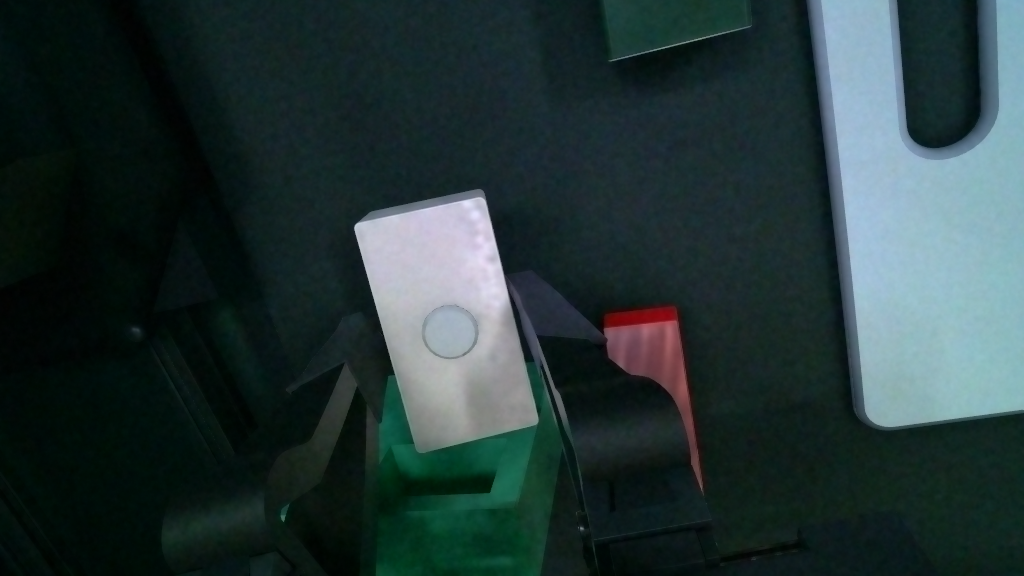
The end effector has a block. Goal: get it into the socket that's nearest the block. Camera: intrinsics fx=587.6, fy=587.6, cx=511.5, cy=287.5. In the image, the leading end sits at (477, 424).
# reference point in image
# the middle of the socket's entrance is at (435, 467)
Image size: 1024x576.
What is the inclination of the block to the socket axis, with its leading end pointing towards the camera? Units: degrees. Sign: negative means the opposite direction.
4

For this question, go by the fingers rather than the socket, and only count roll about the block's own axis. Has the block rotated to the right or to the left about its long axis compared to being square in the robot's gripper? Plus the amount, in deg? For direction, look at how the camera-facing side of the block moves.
right, 2°

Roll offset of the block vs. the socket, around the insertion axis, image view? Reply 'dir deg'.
ccw 16

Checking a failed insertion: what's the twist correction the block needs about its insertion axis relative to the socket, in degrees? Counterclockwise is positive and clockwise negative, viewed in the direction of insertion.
-16°

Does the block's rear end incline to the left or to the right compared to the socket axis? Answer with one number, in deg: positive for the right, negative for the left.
2

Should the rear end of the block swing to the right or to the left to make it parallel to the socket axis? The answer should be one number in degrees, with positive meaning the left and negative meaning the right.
2

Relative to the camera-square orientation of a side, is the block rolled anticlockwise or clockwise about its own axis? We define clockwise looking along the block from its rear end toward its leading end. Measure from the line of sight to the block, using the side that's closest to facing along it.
clockwise

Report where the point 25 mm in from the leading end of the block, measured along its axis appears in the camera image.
(459, 352)

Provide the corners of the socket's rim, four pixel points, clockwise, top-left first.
(390, 445), (507, 438), (490, 493), (359, 498)

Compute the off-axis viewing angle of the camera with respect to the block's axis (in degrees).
62°

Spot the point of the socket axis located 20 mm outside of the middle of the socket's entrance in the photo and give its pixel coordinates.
(419, 414)

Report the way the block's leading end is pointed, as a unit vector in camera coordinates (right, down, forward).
[0.20, 0.94, 0.27]

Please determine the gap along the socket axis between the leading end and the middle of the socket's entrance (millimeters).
11.4 mm

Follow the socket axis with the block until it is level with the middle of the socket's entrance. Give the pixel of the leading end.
(485, 453)

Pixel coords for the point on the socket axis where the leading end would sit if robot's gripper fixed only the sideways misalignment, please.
(426, 437)

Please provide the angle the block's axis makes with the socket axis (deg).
4°
